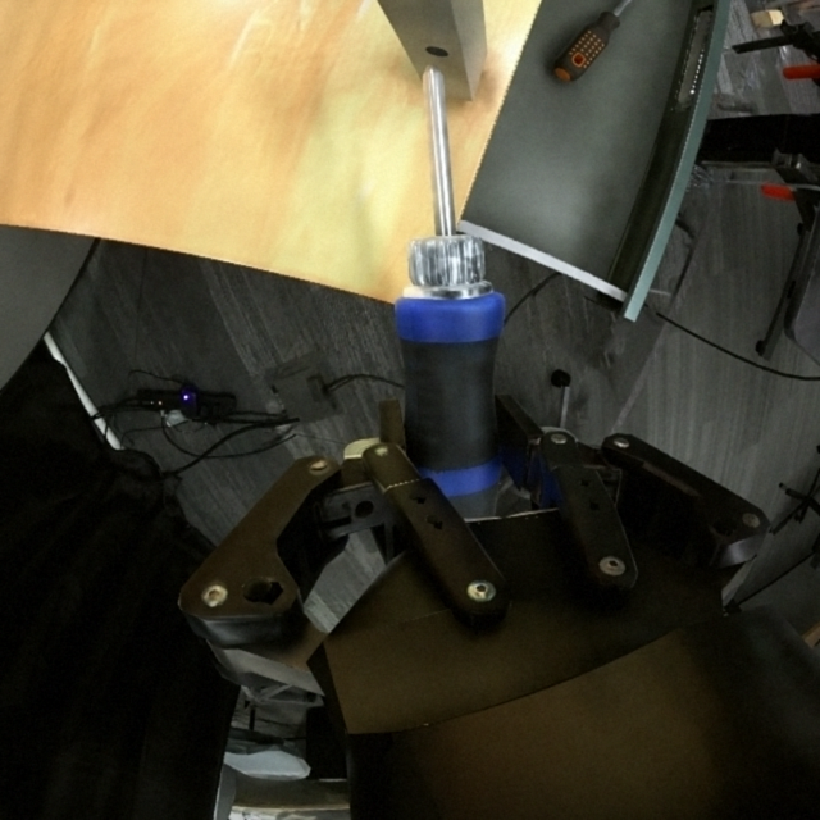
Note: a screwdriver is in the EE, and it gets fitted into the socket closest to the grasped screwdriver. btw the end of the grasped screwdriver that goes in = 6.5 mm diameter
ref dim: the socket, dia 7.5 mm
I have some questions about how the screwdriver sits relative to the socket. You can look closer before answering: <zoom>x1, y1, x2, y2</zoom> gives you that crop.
<zoom>340, 20, 480, 160</zoom>
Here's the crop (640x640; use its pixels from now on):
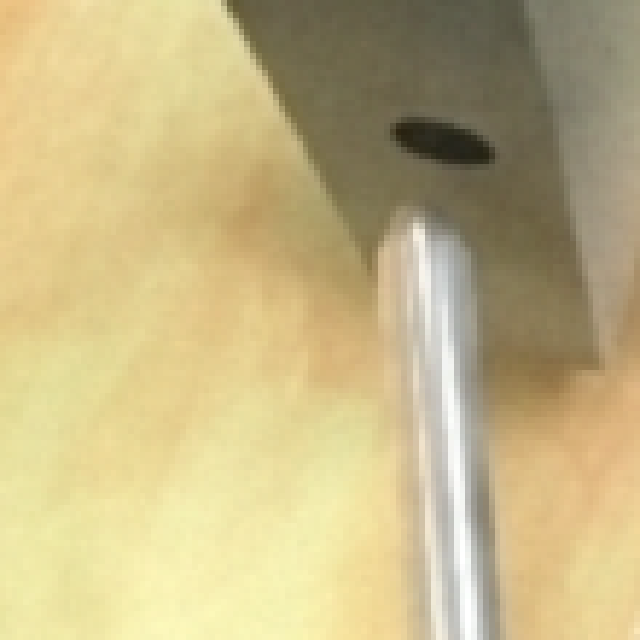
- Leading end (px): (418, 209)
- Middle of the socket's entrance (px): (442, 143)
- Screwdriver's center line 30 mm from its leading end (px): (450, 602)
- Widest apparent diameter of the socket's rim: 107 px
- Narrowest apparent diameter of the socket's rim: 38 px
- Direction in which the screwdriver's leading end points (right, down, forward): [-0.07, -0.91, -0.42]
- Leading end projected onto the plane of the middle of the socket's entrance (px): (444, 127)
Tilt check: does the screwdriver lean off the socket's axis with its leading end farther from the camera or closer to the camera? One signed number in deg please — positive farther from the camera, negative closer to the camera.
2
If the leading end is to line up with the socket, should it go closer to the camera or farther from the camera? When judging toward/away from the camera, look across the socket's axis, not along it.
Farther
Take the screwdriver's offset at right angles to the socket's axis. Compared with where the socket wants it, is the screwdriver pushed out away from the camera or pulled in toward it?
Pulled in
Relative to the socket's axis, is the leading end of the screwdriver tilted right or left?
Left
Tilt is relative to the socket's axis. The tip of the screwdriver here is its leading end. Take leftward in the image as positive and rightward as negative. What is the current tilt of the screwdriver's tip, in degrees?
19°
